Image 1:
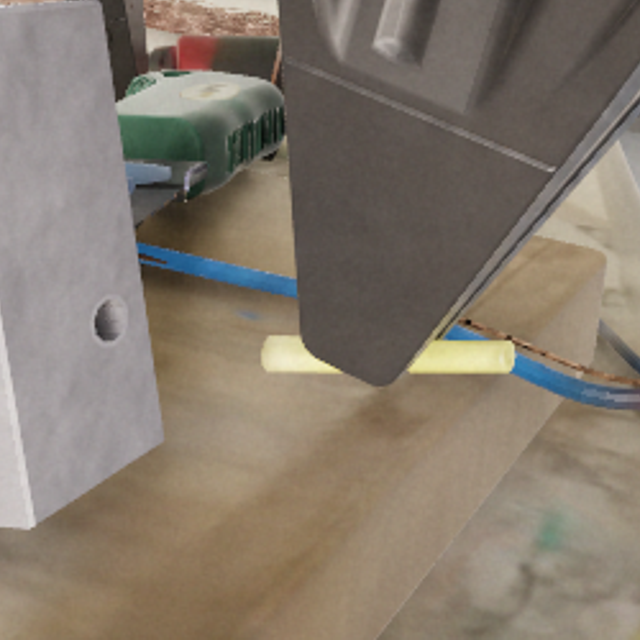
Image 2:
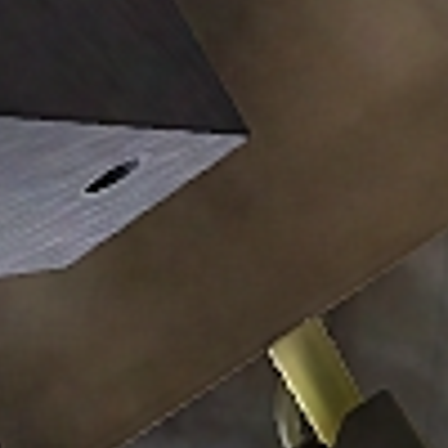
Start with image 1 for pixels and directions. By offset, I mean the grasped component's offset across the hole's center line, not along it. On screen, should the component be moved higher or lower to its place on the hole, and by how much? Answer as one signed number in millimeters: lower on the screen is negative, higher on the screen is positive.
+3.1 mm
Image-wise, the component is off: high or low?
Low
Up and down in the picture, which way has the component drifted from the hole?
Down
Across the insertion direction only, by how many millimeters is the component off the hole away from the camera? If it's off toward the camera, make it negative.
+6.2 mm
